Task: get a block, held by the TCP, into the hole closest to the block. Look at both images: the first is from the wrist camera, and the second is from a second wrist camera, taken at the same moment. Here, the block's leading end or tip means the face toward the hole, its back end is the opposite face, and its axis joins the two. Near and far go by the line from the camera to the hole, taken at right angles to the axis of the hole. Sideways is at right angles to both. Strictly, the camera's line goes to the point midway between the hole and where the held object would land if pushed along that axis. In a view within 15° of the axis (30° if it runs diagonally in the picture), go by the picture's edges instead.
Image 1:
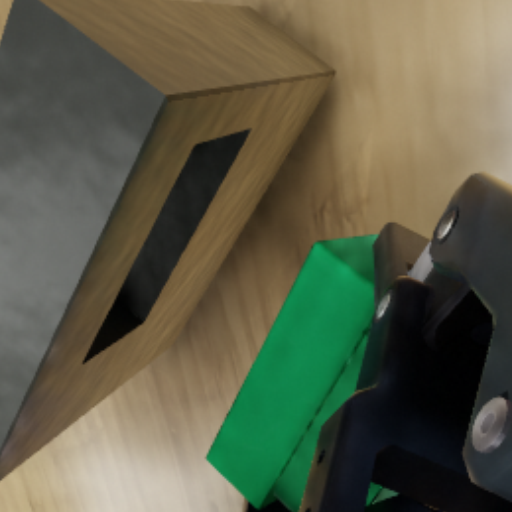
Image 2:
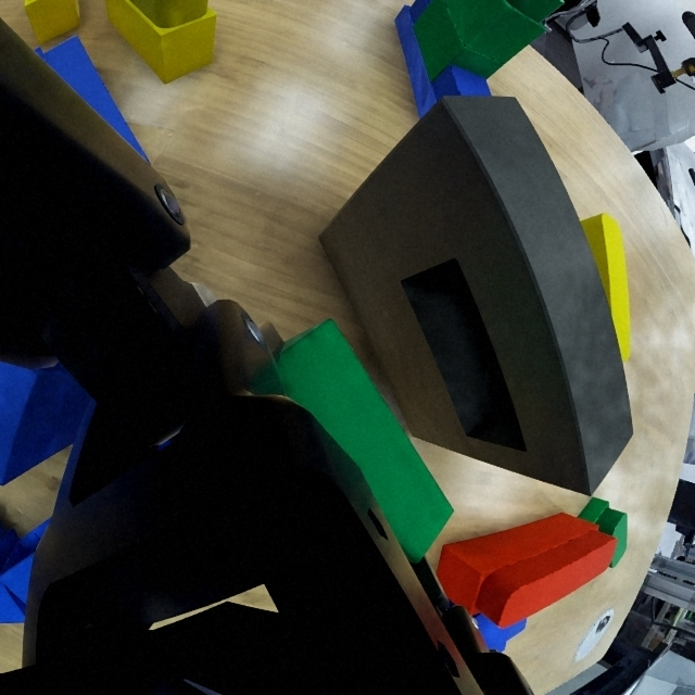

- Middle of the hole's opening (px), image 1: [164, 249]
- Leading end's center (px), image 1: [293, 349]
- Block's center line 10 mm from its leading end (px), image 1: [323, 374]
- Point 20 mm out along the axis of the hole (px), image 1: [229, 299]
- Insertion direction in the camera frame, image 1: [-0.79, -0.61, 0.03]
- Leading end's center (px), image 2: [363, 430]
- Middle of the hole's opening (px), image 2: [464, 363]
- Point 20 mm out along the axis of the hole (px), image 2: [417, 394]
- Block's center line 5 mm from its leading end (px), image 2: [352, 442]
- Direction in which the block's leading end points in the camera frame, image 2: [0.63, -0.52, 0.58]
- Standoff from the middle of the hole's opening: 39.5 mm
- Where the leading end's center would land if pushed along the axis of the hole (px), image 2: [465, 363]
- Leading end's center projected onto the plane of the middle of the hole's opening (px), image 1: [163, 250]

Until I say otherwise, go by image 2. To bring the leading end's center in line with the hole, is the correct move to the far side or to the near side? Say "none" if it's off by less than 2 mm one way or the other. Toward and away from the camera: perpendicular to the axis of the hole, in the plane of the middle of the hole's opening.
none

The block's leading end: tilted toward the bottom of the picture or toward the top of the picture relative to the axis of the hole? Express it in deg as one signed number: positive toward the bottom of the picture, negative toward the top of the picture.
-13

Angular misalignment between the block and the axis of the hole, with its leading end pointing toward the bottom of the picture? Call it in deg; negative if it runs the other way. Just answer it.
-13

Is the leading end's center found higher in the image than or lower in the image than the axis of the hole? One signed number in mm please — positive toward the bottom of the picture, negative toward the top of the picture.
0.3

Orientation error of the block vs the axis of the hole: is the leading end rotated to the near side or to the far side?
Far side

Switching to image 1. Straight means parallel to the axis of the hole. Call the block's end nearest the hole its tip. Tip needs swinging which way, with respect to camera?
Toward the camera.

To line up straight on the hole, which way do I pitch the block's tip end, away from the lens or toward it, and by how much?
Toward the lens, 19°
